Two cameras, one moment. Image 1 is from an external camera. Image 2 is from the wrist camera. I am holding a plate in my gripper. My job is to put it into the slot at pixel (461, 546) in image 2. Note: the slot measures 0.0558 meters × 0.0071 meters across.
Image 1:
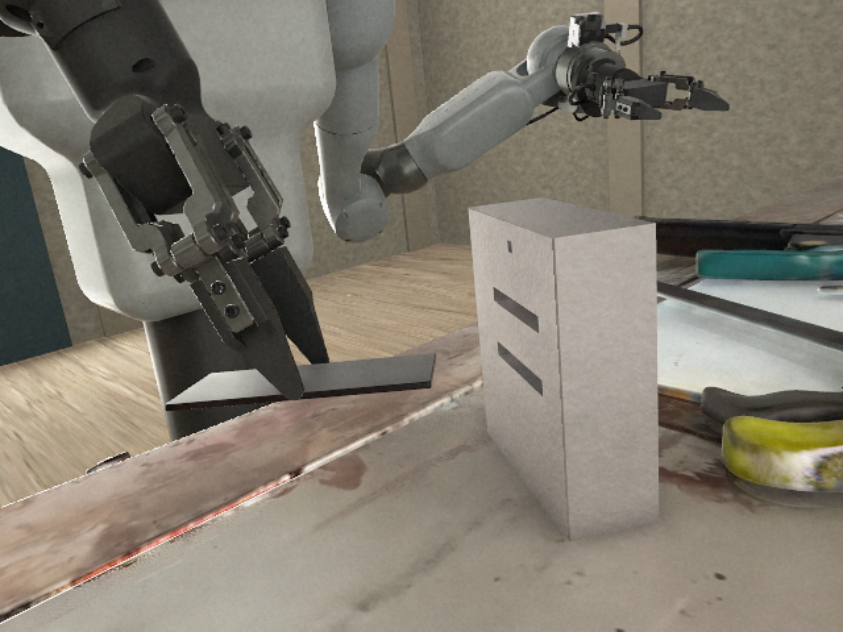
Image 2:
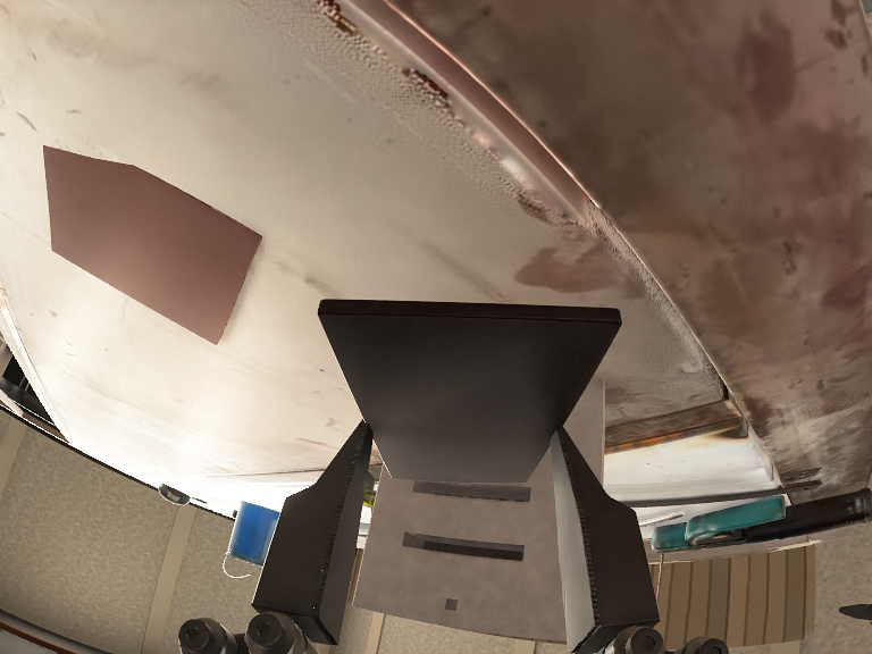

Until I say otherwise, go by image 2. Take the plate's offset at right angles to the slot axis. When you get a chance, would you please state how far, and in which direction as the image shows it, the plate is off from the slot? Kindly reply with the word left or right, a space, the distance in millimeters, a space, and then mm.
right 9 mm
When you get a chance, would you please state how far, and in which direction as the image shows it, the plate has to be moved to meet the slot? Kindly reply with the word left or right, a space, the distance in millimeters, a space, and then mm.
left 9 mm
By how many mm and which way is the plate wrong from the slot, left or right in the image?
9 mm right
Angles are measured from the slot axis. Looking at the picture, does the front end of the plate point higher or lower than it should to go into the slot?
higher
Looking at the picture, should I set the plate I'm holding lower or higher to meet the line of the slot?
lower
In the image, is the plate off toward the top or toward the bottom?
Top
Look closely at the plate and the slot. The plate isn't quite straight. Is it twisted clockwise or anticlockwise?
anticlockwise
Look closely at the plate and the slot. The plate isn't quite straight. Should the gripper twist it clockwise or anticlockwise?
clockwise
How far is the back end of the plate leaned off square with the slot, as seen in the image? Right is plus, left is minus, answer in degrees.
15°
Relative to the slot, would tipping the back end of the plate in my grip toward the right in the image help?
No
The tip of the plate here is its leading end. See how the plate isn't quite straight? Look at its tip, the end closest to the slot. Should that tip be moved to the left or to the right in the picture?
Right
